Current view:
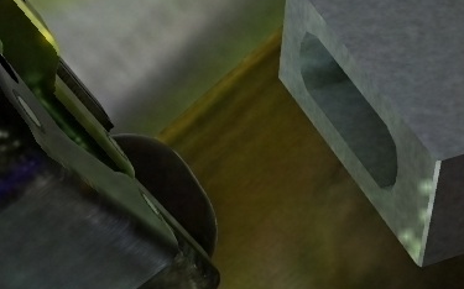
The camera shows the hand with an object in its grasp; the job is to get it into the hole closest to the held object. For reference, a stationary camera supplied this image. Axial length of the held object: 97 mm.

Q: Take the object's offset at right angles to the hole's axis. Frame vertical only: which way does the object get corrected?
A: Toward the top
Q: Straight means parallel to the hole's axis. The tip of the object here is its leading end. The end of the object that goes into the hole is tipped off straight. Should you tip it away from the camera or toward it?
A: away
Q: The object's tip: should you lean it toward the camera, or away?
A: away
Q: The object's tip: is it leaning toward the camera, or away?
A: toward
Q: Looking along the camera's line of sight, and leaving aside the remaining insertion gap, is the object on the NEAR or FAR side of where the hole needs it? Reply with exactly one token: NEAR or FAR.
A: FAR
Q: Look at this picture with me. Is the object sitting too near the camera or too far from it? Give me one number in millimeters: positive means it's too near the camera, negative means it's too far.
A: -3.1 mm
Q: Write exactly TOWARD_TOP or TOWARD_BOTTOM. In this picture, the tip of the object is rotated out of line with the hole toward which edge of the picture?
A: TOWARD_TOP
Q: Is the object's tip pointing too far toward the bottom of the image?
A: No
